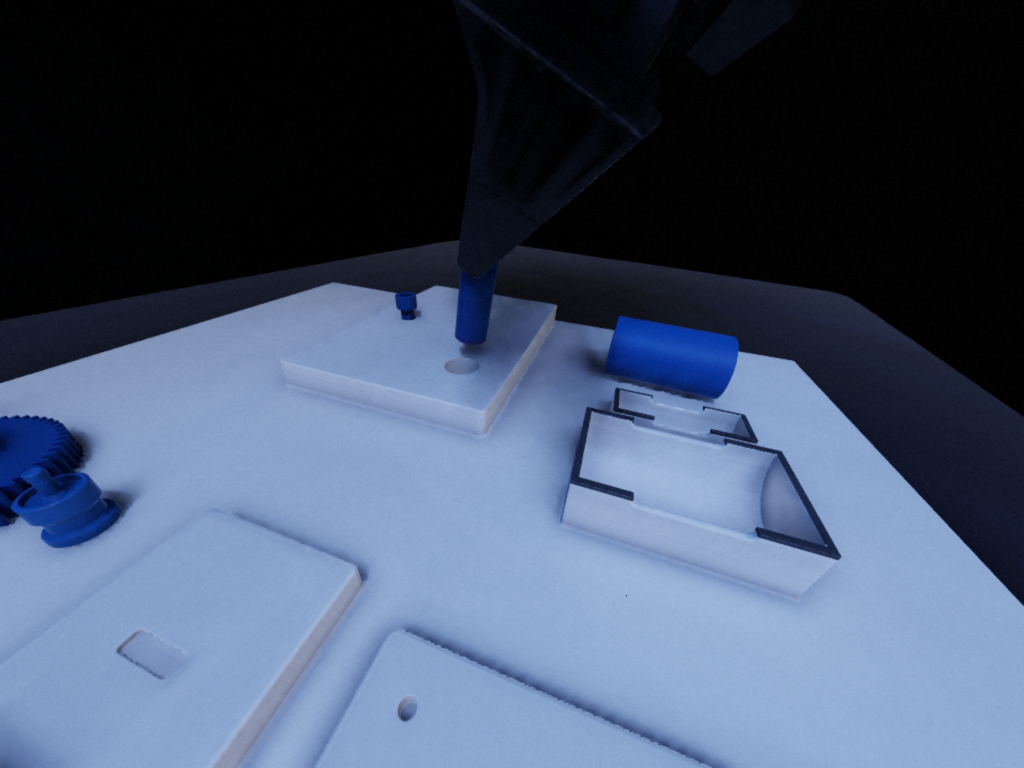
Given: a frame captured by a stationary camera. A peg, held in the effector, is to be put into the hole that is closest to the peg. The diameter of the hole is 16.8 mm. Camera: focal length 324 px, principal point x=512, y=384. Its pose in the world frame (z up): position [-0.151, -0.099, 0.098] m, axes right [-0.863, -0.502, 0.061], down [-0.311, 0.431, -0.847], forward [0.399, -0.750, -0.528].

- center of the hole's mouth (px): x=462, y=365
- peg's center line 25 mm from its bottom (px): x=476, y=289
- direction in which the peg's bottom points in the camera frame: [-0.18, 0.80, 0.57]
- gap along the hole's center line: 11 mm
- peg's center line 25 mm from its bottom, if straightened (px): x=470, y=287
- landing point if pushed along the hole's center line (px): x=470, y=356

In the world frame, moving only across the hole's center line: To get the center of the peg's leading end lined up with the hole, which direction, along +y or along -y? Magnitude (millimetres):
+y, 11 mm

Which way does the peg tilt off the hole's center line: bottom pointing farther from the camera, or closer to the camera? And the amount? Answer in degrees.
farther, 4.0°

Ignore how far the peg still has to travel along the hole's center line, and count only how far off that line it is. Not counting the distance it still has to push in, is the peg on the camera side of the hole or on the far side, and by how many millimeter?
On the far side, 10 mm.

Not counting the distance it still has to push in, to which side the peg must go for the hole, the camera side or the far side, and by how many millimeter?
To the camera side, 10 mm.

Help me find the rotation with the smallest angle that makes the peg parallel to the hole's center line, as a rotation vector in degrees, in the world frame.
[-1, 8, 0]

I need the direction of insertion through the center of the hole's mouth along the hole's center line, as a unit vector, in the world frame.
[0.00, 0.00, -1.00]
